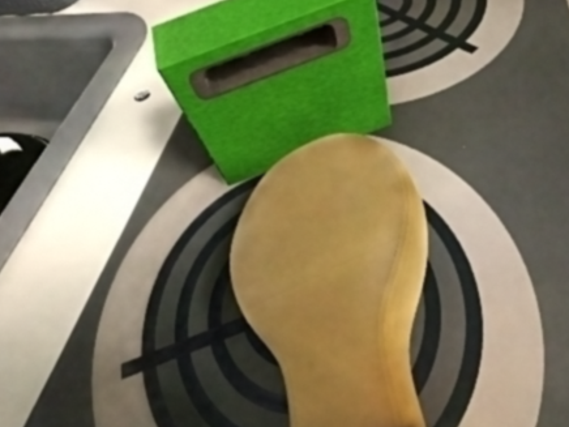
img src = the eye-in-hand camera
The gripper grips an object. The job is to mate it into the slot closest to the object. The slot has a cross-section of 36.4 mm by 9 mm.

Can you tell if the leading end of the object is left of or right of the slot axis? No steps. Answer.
Right

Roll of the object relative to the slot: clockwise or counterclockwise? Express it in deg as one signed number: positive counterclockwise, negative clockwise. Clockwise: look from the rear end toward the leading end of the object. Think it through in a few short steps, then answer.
Across its leading end, its midline runs from (283, 161) to (337, 135)
Matched to the slot, that would run from (280, 156) to (339, 140)
So it's rolled about 13° counterclockwise
=> +13

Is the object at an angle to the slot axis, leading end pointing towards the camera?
No

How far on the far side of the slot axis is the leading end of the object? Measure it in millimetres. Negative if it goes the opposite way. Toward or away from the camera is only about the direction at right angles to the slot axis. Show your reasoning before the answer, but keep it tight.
Leading end at (310, 148), slot at (271, 59)
Gap along the axis ≈ 18.4 mm
Pushed straight in, it lands at (291, 103)
Its miss has a component of 47.8 px away from the camera
Scale that way ≈ 2.68 px/mm
Offset = 47.8 / 2.68 = 17.8 mm
=> +17.8

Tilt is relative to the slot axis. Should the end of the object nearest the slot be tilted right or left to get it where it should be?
left

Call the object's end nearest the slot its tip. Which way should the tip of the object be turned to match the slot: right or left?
Left
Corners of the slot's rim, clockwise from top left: (200, 71), (332, 21), (338, 48), (212, 95)
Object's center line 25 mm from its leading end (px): (321, 216)
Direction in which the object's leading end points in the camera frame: [-0.07, -0.56, 0.82]
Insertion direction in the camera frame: [-0.27, -0.69, 0.68]
